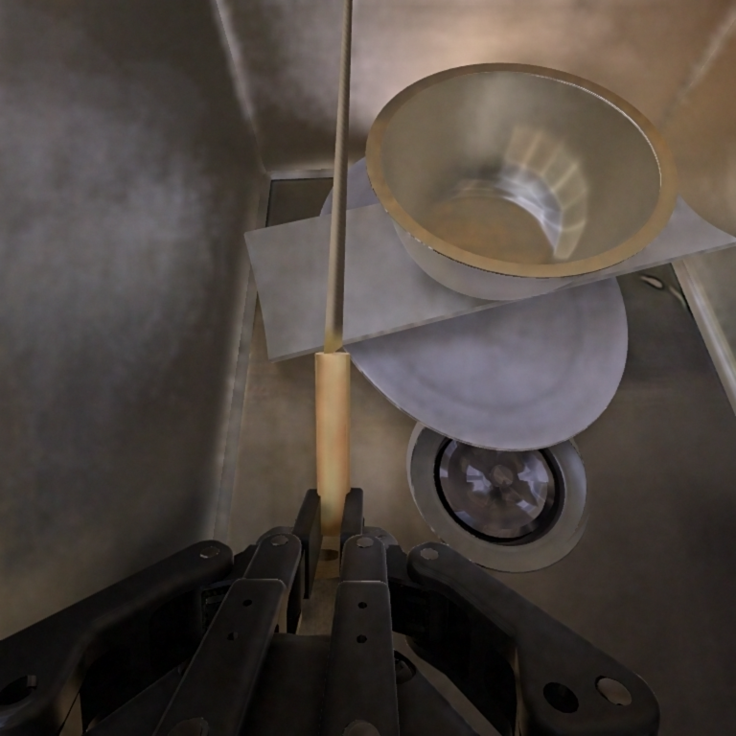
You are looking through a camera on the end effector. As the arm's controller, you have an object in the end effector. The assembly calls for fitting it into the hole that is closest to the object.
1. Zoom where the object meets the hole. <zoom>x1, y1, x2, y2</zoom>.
<zoom>220, 380, 440, 600</zoom>
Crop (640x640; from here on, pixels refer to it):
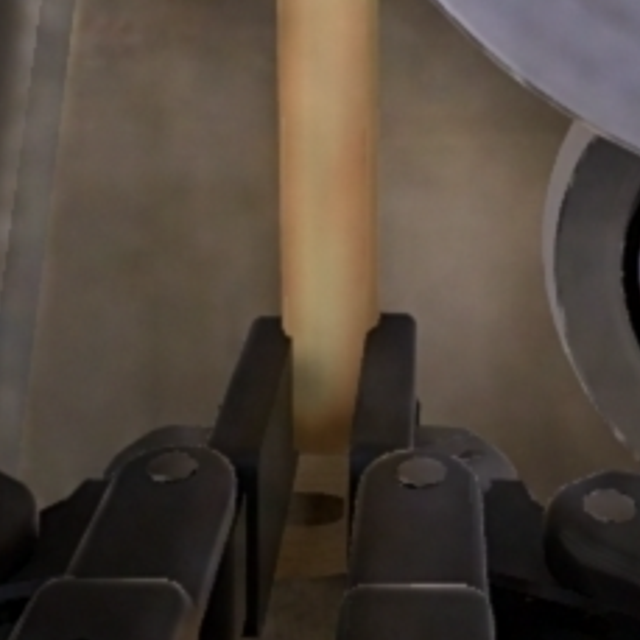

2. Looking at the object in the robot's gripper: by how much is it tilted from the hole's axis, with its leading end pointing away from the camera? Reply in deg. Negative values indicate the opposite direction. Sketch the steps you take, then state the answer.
If it were straight, the object would be seen about 73° from end-on
It's seen about 59° from end-on
Its rear end leans 73 - 59 = 14° closer to the camera, so its leading end points farther from the camera
So: 14

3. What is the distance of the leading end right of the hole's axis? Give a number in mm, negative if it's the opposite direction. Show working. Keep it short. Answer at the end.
Leading end at (331, 433), hole at (293, 508)
Gap along the axis ≈ 10.8 mm
Pushed straight in, it lands at (331, 515)
Its miss has a component of 37.9 px right
Scale that way ≈ 7.32 px/mm
Offset = 37.9 / 7.32 = 5.2 mm
So: 5.2
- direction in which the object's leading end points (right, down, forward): [-0.03, 0.99, 0.15]
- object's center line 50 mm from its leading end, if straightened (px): (335, 67)
